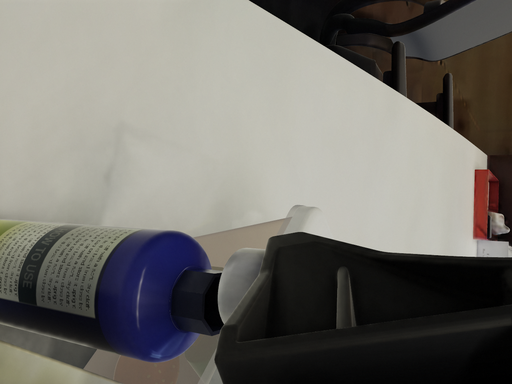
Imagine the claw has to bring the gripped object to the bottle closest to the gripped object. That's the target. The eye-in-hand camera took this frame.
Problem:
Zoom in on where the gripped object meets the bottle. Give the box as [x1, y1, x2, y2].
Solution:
[120, 180, 310, 370]
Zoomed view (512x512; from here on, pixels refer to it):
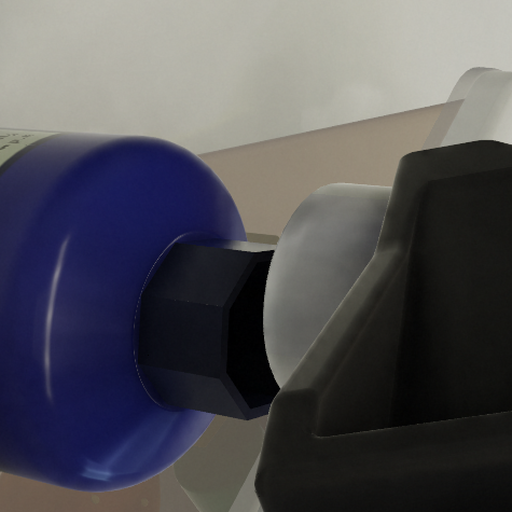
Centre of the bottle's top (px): [271, 332]
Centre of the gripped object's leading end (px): [326, 294]
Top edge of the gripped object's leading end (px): [343, 183]
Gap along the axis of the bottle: 10.1 mm
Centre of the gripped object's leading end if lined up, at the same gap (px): [334, 342]
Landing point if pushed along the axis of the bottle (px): [263, 285]
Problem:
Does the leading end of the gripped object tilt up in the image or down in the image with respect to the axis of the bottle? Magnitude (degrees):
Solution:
0°
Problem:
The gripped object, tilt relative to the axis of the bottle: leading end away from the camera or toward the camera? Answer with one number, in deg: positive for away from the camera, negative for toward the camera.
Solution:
0
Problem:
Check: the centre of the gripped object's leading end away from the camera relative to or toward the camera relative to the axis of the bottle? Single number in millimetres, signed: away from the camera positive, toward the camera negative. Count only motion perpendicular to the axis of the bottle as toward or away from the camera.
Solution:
-3.5
